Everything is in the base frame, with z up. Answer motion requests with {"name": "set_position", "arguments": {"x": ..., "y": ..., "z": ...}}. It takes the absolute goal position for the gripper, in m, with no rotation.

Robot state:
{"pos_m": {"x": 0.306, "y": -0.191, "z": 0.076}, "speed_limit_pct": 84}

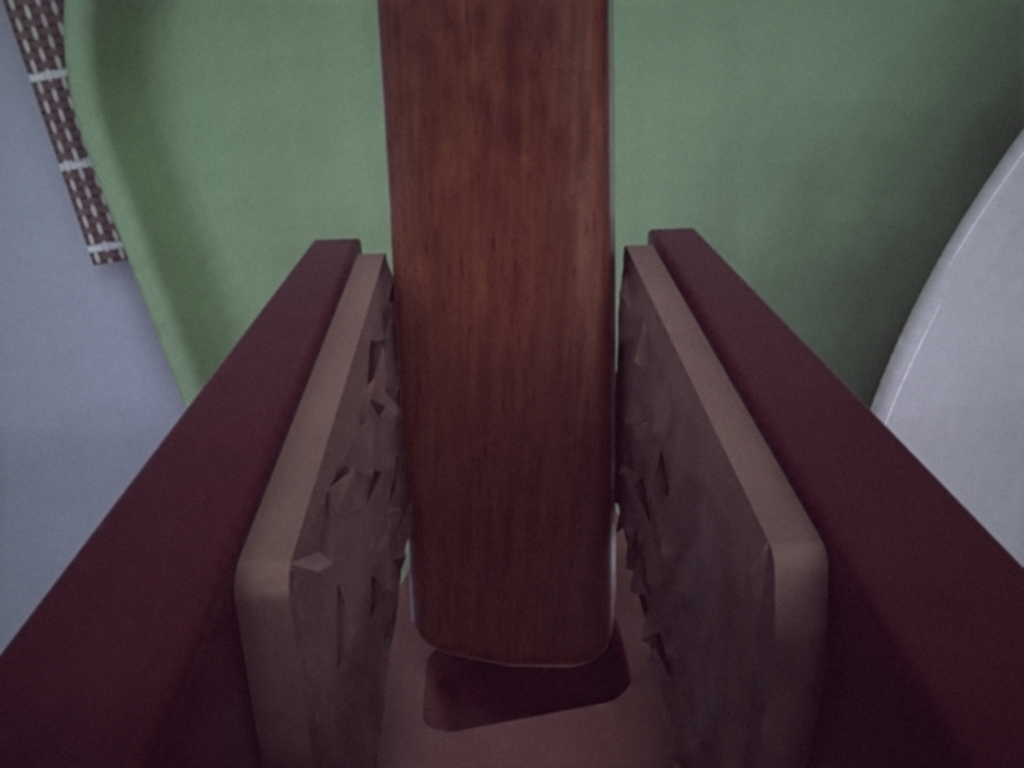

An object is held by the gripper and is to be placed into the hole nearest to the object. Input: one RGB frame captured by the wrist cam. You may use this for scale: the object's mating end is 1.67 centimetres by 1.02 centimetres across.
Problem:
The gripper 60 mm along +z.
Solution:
{"name": "set_position", "arguments": {"x": 0.306, "y": -0.191, "z": 0.136}}
